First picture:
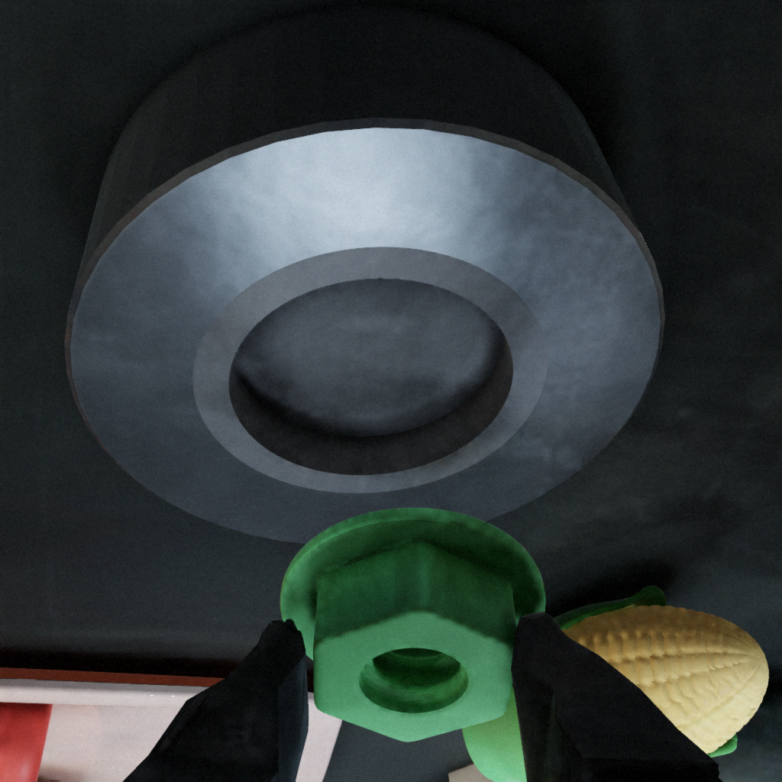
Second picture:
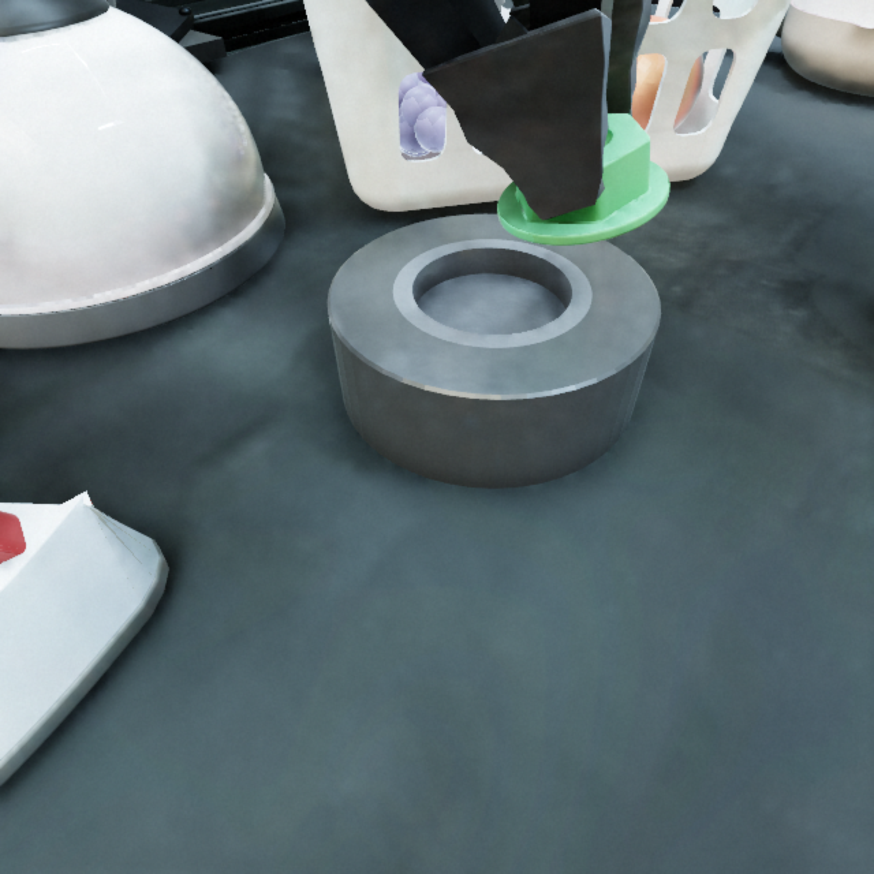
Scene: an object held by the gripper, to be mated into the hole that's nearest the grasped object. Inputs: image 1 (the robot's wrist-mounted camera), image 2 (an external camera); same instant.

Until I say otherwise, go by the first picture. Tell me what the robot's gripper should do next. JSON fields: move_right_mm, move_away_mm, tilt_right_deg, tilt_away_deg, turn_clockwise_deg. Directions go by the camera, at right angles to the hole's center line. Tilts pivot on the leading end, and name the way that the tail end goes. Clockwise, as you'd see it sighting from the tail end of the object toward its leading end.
{"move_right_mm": -2.2, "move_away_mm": -17.3, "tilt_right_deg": 5, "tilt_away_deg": 11, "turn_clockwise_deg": 0}
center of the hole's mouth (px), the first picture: (372, 388)
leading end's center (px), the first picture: (412, 598)
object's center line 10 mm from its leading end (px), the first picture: (413, 664)
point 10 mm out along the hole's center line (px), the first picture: (378, 446)
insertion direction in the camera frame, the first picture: [-0.09, -0.73, 0.68]
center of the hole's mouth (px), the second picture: (491, 287)
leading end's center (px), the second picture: (580, 201)
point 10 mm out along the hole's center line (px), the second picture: (493, 248)
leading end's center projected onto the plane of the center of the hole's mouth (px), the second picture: (565, 294)
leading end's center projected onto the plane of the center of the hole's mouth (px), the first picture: (396, 465)
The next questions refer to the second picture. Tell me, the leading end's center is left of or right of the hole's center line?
right
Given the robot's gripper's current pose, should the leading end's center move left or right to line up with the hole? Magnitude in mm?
left, 17.5 mm
